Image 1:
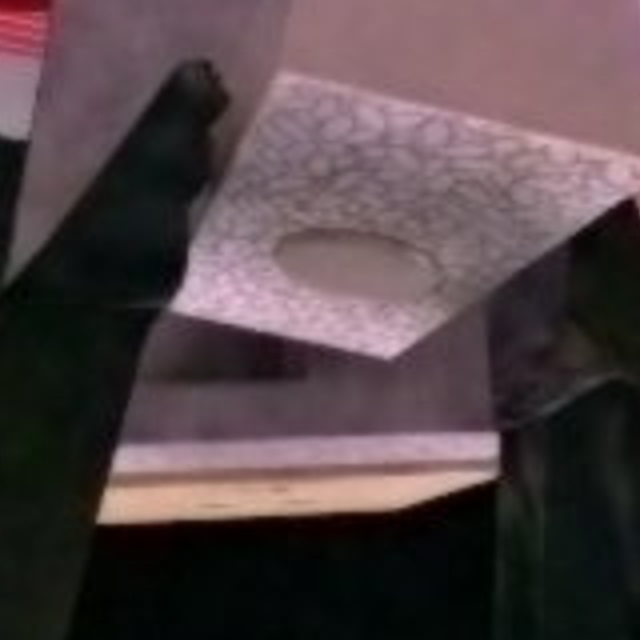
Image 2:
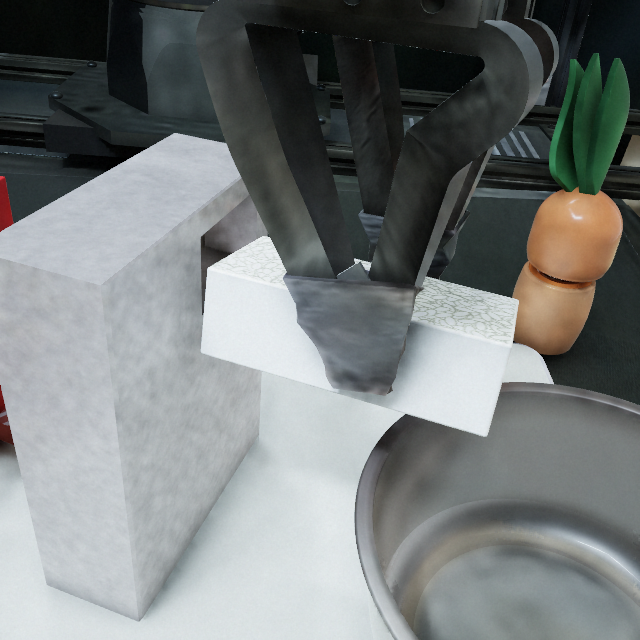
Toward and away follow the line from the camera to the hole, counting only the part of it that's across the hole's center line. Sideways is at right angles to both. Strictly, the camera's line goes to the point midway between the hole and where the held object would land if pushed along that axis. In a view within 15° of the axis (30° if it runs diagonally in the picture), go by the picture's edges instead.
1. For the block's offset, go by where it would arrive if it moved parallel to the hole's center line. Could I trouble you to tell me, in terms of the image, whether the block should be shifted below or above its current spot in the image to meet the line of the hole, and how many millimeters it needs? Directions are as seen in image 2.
Above, 11 mm

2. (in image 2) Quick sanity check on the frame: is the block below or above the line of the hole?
Below

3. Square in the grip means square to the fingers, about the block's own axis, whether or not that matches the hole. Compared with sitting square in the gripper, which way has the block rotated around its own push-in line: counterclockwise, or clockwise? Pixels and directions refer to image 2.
It has rotated clockwise, by 3 degrees.

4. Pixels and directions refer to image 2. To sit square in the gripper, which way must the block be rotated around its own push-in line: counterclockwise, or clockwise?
It must be rotated counterclockwise, by 3 degrees.

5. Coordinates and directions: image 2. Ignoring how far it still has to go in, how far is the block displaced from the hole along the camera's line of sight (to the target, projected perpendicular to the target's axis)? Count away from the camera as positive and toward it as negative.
-10 mm

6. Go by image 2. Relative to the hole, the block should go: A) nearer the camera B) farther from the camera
B

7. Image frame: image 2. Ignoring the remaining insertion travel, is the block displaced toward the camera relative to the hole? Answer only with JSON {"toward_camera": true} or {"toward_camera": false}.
{"toward_camera": true}

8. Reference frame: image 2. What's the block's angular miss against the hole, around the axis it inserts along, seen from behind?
11 degrees clockwise

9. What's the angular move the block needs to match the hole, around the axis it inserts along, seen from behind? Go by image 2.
11 degrees counterclockwise

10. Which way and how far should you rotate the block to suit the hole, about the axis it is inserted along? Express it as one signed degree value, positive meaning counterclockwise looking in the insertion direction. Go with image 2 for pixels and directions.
+11°
